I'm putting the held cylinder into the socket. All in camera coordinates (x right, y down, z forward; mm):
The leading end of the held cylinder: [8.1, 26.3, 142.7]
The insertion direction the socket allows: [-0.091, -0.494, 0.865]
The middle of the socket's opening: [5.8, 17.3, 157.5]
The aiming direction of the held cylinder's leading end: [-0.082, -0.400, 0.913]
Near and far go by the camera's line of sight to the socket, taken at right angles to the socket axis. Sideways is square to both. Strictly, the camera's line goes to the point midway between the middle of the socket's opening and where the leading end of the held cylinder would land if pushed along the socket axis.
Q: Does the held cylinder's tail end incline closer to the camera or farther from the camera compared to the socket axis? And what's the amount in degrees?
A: 6 degrees closer

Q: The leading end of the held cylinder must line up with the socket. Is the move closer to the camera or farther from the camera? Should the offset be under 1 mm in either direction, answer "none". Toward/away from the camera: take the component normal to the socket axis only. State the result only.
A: none

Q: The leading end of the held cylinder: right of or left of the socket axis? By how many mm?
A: 0.6 mm right
